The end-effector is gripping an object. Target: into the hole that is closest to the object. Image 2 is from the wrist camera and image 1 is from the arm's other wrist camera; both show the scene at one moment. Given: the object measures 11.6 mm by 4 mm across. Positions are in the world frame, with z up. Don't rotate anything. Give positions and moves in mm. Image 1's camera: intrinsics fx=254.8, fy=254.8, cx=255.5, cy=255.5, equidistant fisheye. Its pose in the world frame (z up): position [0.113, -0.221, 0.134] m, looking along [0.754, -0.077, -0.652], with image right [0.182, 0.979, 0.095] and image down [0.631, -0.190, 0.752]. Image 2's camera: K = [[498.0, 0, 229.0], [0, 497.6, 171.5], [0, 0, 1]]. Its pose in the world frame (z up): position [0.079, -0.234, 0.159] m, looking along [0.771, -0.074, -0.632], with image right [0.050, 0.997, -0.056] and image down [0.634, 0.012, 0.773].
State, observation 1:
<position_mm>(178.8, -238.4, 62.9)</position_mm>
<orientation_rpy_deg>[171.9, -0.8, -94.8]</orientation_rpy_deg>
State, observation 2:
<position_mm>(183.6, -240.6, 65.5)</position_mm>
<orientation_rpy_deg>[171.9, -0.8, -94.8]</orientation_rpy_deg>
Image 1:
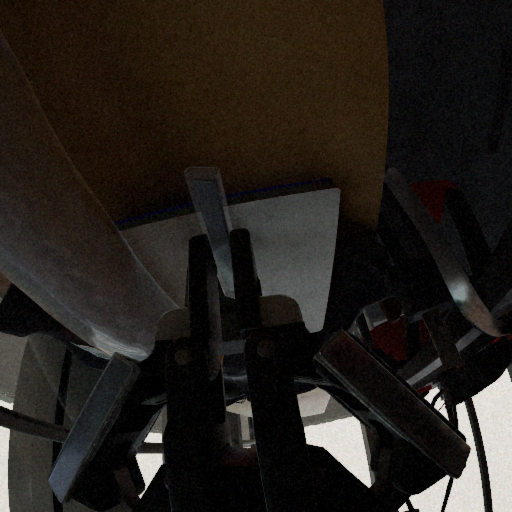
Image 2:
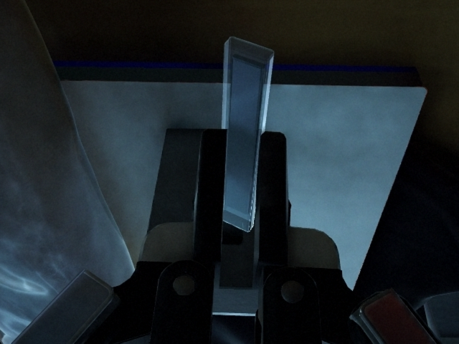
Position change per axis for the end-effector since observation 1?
(4.8, -2.2, 2.6)

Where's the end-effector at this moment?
(183.6, -240.6, 65.5)

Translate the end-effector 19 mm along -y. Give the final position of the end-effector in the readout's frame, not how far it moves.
(183.6, -259.6, 65.5)

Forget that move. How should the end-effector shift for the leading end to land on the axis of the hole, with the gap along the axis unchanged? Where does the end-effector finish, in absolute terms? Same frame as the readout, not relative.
(183.6, -247.1, 65.5)
